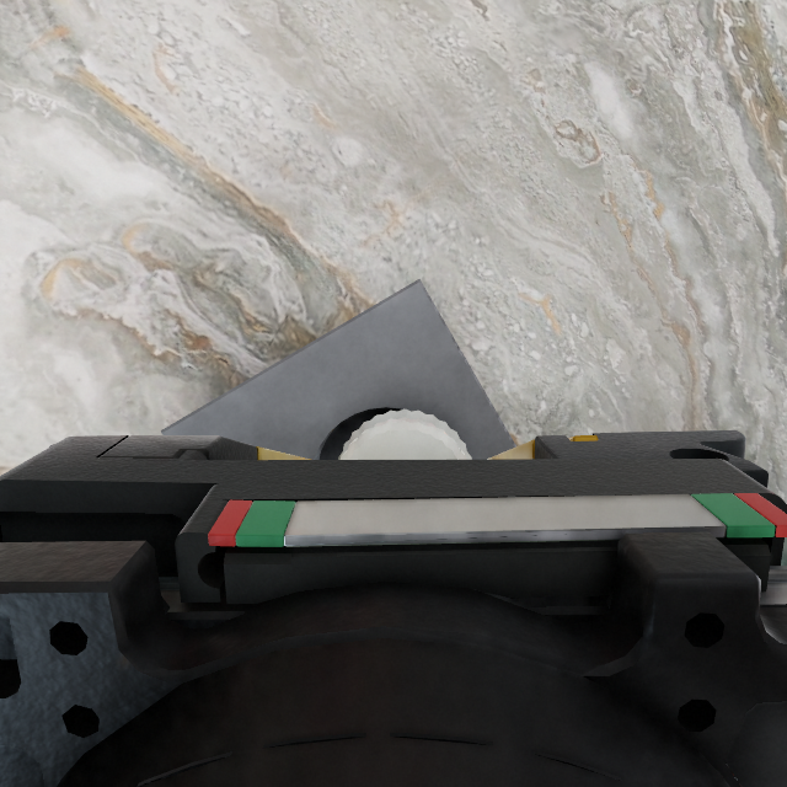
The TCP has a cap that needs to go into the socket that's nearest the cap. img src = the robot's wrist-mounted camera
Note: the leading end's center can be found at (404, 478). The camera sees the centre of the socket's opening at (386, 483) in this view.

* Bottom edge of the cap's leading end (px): (404, 546)
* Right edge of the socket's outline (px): (462, 483)
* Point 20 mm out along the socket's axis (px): (383, 501)
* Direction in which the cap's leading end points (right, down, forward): [0.03, -0.02, 1.00]
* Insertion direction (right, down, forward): [0.02, -0.04, 1.00]

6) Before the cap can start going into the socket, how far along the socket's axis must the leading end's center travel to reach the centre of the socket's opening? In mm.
Hard to tell from nearly end-on: probably 0 to 6 mm. A side view would settle it.
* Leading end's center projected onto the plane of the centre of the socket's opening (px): (404, 477)

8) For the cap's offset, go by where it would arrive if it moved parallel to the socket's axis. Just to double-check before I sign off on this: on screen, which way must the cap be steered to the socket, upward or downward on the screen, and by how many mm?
Downward, 2 mm

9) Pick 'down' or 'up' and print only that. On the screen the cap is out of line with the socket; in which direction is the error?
up
